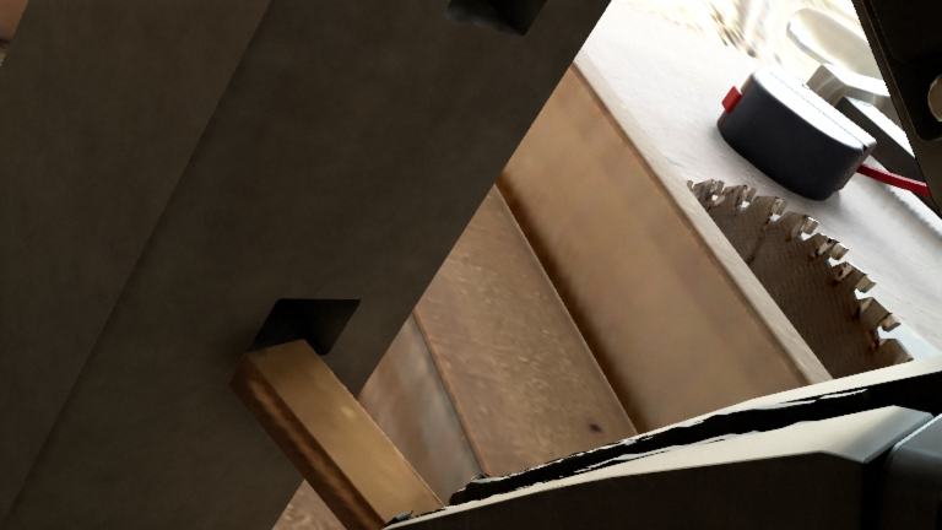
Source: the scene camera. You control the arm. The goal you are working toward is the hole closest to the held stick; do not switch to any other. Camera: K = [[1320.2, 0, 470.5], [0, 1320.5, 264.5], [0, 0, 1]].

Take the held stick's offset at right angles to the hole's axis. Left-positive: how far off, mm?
7.8 mm

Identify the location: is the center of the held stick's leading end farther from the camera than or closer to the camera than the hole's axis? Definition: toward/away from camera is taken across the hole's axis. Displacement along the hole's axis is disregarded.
Closer

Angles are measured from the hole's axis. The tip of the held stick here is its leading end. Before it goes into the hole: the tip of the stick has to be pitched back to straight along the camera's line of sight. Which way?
Away from the lens

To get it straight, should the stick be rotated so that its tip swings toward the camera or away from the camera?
Away from the camera

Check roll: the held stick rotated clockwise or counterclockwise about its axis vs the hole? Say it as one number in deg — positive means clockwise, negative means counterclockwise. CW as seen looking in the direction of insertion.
-8

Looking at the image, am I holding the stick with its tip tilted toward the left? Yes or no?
Yes
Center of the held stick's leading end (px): [264, 359]
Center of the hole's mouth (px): [303, 328]
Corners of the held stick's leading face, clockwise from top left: [241, 352], [301, 334], [285, 365], [226, 385]
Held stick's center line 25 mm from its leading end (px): [362, 475]
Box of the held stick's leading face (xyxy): [226, 334, 301, 385]
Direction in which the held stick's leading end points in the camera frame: [-0.64, -0.67, 0.38]
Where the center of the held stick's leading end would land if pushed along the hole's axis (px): [256, 347]
